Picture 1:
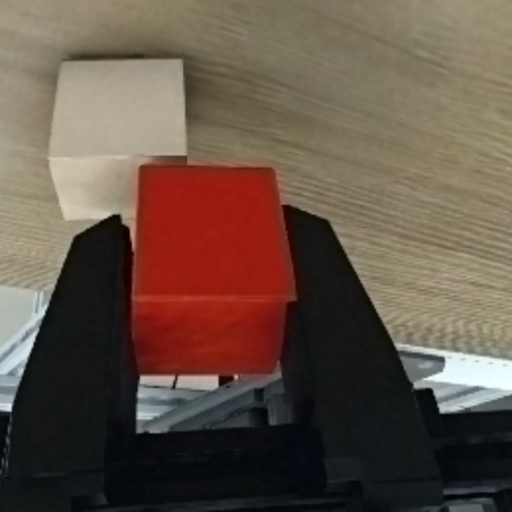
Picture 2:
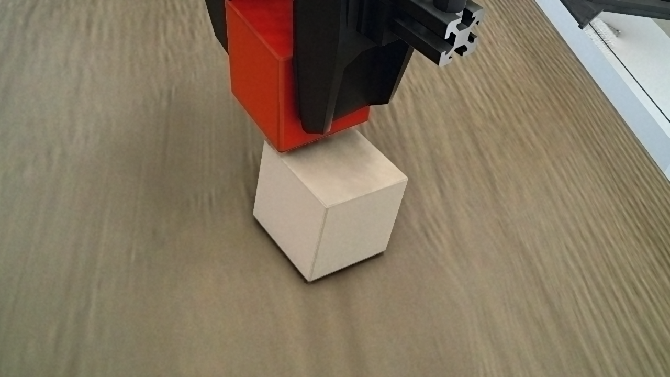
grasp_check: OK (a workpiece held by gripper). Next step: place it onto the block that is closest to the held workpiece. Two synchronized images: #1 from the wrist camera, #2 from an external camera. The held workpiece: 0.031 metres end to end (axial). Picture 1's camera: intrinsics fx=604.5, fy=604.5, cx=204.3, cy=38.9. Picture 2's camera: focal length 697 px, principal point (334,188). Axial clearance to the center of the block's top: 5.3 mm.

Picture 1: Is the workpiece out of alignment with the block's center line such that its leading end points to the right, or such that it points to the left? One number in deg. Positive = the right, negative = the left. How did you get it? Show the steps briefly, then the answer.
Leading end at (201,206)
30 mm back along its center line: (208,337)
If it were straight, that would be at (209,349)
The difference has a component of 2.8 px to the left
At about 5.24 px/mm, that's 2.8 / 5.24 = 0.5 mm
Its back end leans asin(0.5 / 30) = 1° that way, so its leading end points to the right
Answer: 1
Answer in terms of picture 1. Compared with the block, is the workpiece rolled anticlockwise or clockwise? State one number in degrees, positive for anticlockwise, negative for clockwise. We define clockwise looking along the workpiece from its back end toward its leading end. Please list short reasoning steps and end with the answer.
Across its leading end, its midline runs from (136,205) to (266,208)
Matched to the block, that would run from (136,208) to (266,205)
So it's rolled about 4° clockwise
Answer: -4
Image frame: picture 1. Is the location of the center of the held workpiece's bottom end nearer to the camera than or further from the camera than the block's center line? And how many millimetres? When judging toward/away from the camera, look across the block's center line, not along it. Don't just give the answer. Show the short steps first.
Picture 1: leading end at (201,206), block at (121,190)
Picture 2: leading end at (299,106), block at (336,158)
Let g be the gap along the axis, d the offset away from picture 1's camera, and s the offset to the right in picture 1
s ≈ 18.3 mm
In picture 1 it looks 3.4 mm out along the axis: 0.88 g + 0.48 d - 0.03 s = 3.4
In picture 2 it looks -13.7 mm across the axis (right is positive): 0.72 d - 0.7 s = -13.7
Solving: g = 5.2 mm, d = -1.2 mm
Answer: 1.2 mm nearer
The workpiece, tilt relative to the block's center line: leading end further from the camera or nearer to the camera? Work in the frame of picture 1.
further
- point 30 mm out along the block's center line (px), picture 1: (116,327)
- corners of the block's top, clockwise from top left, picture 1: (45,160), (188,155), (186,216), (63,221)
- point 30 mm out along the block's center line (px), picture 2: (360,63)
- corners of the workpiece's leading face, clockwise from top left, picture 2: (229,91), (315,63), (370,121), (279,155)
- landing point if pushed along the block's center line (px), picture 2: (296,121)
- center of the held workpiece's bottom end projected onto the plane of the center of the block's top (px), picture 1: (200,186)
